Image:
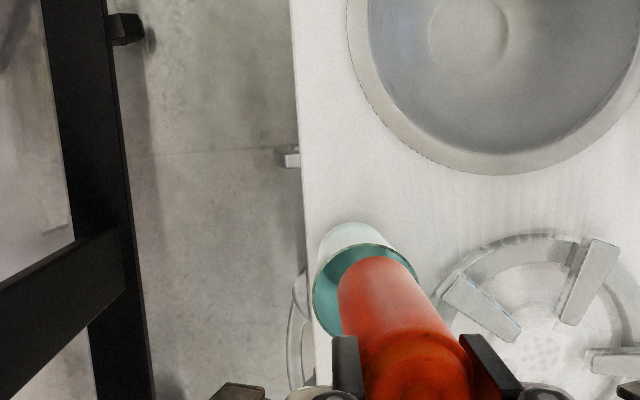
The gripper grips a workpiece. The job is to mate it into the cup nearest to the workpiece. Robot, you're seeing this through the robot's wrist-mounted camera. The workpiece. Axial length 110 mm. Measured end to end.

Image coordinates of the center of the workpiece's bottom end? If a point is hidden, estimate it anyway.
(376, 293)
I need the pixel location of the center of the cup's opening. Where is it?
(366, 296)
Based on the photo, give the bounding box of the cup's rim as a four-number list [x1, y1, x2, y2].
[314, 245, 418, 345]
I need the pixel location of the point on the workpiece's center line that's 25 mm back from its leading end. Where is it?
(384, 314)
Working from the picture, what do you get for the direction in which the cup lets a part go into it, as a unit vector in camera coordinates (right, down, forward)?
[-0.02, -0.16, 0.99]
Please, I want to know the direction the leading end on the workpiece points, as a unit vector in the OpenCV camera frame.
[-0.03, -0.15, 0.99]
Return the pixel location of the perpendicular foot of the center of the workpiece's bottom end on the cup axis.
(366, 297)
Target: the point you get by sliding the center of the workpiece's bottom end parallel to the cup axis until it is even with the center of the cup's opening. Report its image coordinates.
(376, 293)
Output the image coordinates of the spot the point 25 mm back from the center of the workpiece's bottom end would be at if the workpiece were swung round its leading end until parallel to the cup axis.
(384, 315)
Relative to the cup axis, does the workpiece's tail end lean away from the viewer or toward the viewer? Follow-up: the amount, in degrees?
1 degree toward
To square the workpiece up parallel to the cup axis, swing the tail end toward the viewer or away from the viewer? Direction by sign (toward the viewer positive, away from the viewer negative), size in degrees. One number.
-1
